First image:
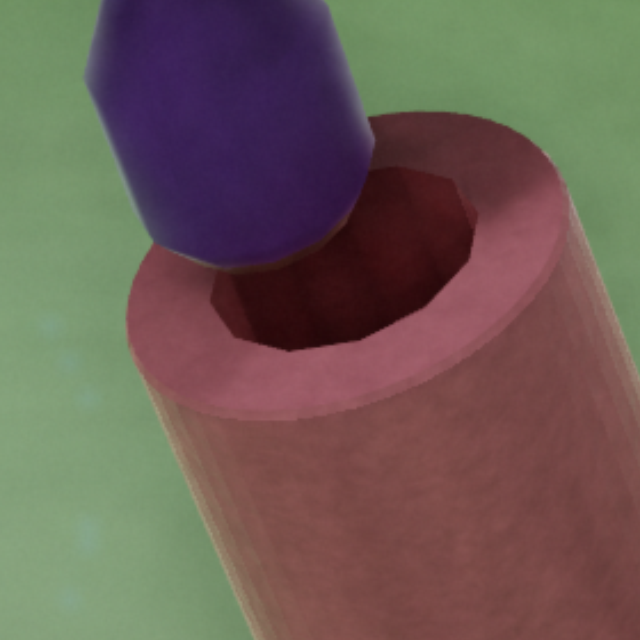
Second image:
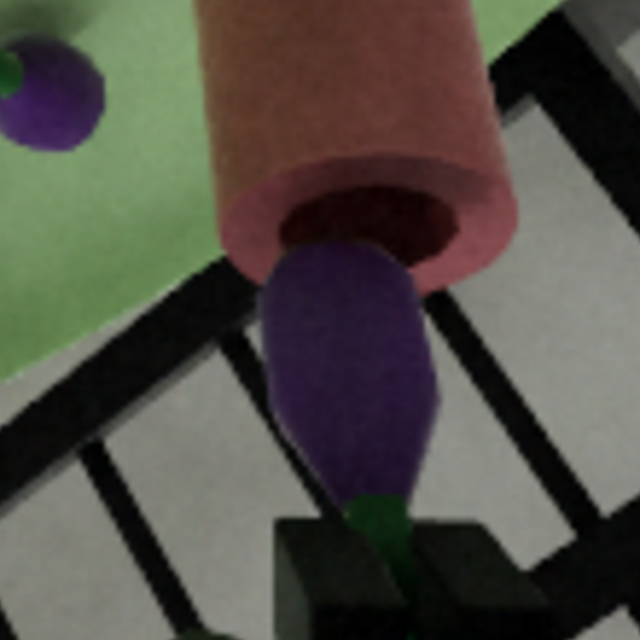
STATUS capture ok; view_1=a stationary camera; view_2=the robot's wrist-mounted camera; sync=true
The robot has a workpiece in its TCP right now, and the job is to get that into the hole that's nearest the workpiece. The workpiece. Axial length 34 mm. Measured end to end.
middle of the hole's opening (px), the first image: (344, 257)
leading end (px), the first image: (270, 220)
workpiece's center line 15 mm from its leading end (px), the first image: (200, 28)
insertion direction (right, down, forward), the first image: [0.27, 0.76, 0.60]
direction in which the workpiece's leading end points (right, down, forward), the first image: [0.24, 0.77, 0.59]
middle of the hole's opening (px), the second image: (367, 231)
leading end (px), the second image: (330, 262)
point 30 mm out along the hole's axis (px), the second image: (421, 555)
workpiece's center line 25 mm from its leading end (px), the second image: (379, 530)
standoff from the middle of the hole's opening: 3.1 mm
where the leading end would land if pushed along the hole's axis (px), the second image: (325, 232)
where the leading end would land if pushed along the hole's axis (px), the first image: (286, 258)

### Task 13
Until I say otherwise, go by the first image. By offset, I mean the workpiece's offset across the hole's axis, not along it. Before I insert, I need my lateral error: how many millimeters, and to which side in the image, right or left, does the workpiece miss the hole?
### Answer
3.3 mm, left

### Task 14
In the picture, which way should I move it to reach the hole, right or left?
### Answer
right

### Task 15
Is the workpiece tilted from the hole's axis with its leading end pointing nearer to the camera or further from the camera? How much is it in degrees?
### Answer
0°

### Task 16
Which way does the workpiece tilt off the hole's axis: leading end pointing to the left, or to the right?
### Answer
left

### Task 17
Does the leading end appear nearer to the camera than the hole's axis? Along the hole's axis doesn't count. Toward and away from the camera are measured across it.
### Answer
no
